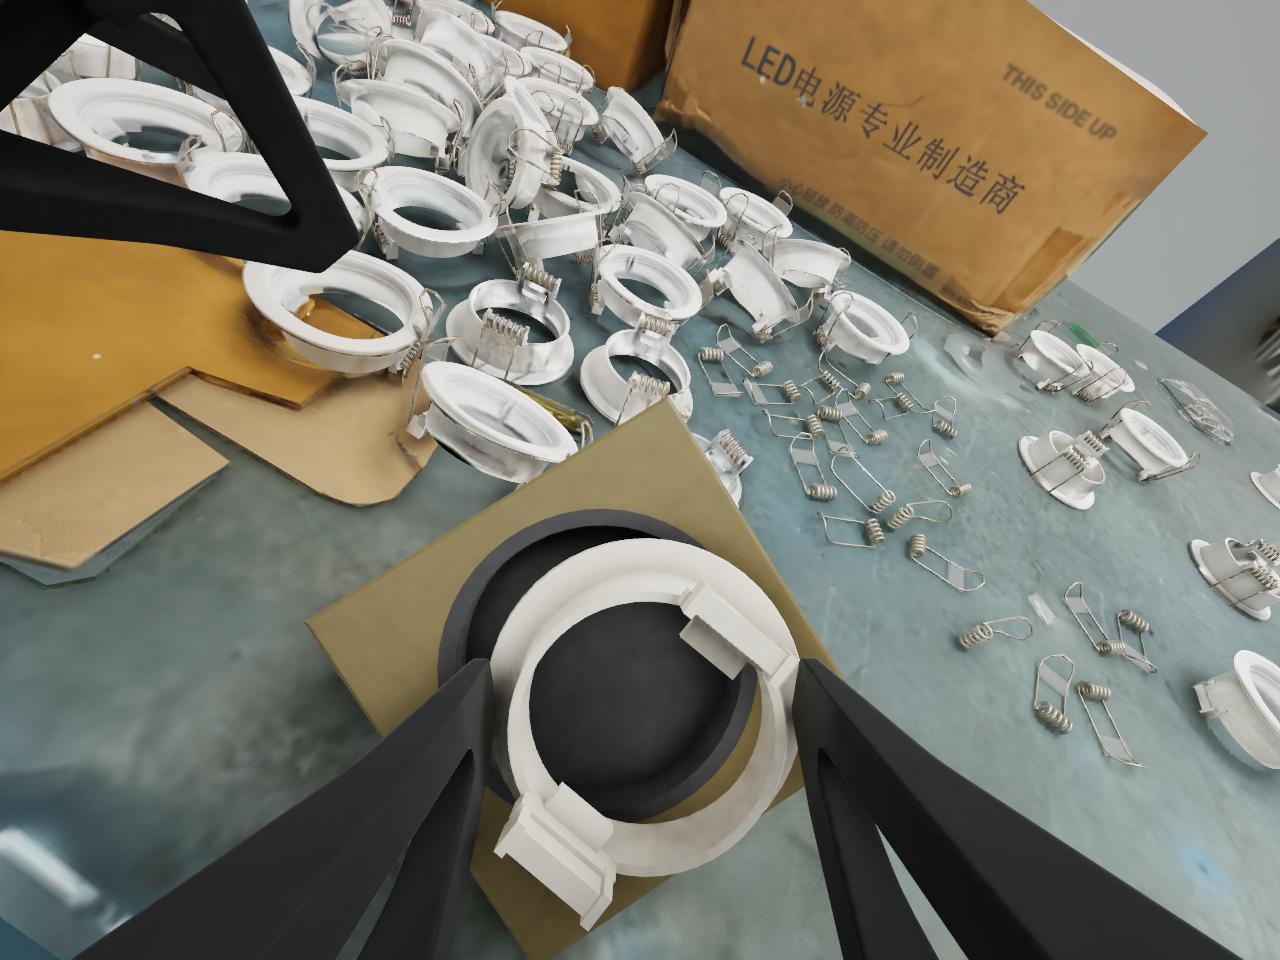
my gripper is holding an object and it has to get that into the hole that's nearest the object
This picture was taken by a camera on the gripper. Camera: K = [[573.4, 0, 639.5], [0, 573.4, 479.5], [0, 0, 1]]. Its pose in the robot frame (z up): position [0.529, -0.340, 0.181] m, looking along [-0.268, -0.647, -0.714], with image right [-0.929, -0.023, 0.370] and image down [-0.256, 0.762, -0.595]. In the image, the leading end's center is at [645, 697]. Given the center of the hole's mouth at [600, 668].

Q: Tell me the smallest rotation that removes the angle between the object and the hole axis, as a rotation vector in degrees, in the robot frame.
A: [-3, -3, 3]

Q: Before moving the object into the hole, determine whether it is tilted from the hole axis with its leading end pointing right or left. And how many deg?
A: Right, 3°

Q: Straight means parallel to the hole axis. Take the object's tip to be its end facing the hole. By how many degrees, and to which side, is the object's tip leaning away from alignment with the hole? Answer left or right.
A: 3 degrees, right

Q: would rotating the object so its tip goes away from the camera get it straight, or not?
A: no

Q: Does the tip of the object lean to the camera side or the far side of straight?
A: It leans to the far side, by 4°.

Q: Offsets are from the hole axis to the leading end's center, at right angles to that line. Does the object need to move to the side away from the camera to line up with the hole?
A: No

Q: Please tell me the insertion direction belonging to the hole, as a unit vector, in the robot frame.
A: [-0.20, -0.65, -0.74]

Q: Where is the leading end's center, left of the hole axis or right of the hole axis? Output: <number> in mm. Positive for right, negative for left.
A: 8.4

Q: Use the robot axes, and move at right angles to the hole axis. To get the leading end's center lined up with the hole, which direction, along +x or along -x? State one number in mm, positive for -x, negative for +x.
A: -8.4
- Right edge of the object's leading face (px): [801, 677]
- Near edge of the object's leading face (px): [627, 539]
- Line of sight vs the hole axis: 19°
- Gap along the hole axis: 14.0 mm
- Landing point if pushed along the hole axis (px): [639, 672]
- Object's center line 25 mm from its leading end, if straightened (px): [658, 760]
